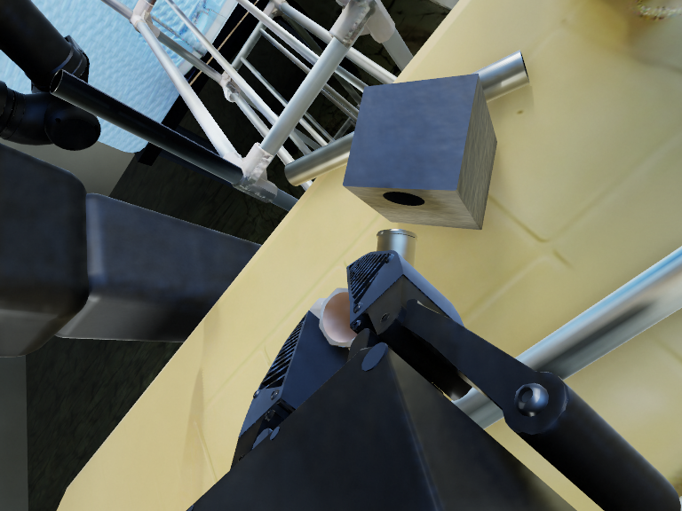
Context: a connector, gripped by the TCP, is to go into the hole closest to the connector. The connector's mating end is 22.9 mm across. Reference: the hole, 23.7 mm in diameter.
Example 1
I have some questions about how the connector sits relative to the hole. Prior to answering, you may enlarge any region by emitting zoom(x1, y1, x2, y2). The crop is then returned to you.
zoom(350, 160, 450, 260)
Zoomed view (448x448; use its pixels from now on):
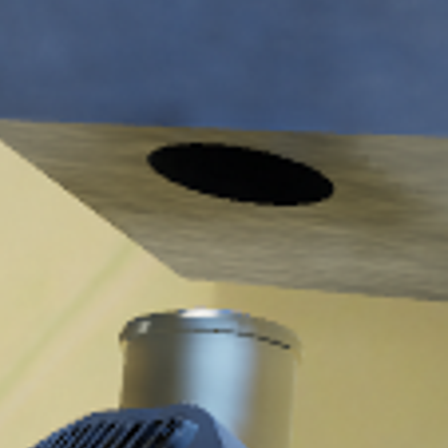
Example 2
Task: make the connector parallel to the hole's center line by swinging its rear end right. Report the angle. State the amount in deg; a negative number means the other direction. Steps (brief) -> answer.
Leading end at (213, 316)
10 mm back along its center line: (206, 394)
If it were straight, that would be at (197, 394)
The difference has a component of 8.9 px right
At about 8.16 px/mm, that's 8.9 / 8.16 = 1.1 mm
Its rear end leans asin(1.1 / 10) = 6° that way, so its leading end points left
=> -6
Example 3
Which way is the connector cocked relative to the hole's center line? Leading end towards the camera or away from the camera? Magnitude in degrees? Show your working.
If it were straight, the connector would be seen about 78° from end-on
It's seen about 73° from end-on
Its rear end leans 78 - 73 = 5° towards the camera, so its leading end points away from the camera
=> Away, 5°
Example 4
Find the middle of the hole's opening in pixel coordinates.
(240, 175)
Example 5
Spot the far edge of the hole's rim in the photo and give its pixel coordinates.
(234, 201)
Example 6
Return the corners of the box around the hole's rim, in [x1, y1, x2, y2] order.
[147, 143, 334, 206]
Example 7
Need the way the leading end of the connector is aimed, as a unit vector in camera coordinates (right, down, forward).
[0.11, -0.97, 0.21]
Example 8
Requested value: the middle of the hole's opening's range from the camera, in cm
21.7 cm
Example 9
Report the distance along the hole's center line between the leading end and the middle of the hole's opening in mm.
18.6 mm
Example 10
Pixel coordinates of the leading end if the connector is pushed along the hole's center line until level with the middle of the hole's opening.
(242, 174)
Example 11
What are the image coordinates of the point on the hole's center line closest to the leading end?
(211, 317)
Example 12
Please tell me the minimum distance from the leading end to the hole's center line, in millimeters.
0.7 mm
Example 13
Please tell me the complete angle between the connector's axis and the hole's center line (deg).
8°
